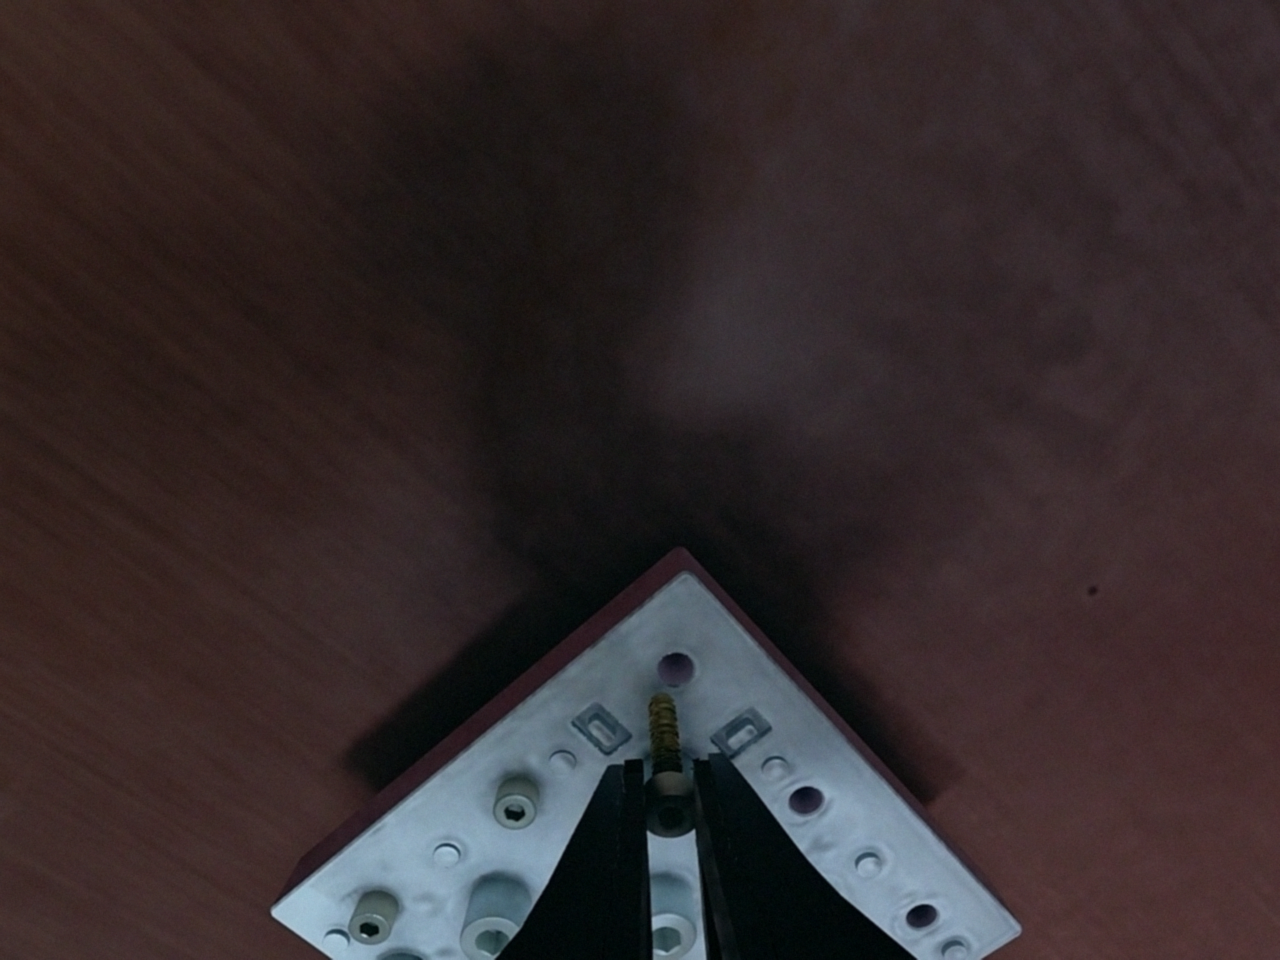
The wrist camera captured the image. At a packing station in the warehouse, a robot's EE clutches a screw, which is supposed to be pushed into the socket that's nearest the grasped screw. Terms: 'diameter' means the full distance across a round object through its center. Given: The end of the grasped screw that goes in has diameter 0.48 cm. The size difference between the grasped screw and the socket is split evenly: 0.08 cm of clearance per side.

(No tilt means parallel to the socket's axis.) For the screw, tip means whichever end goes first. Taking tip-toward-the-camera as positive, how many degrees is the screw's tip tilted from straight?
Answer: 4 degrees
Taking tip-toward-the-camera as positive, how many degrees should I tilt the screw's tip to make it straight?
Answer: -4 degrees
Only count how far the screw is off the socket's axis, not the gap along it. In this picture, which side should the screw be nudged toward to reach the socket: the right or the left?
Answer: It should be nudged toward the right.
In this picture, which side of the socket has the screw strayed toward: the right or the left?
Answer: It has strayed toward the left.
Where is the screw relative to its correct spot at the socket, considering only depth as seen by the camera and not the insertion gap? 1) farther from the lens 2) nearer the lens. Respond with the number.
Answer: 1
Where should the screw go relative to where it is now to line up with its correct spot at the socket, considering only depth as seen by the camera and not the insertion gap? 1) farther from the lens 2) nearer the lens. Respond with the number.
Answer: 2
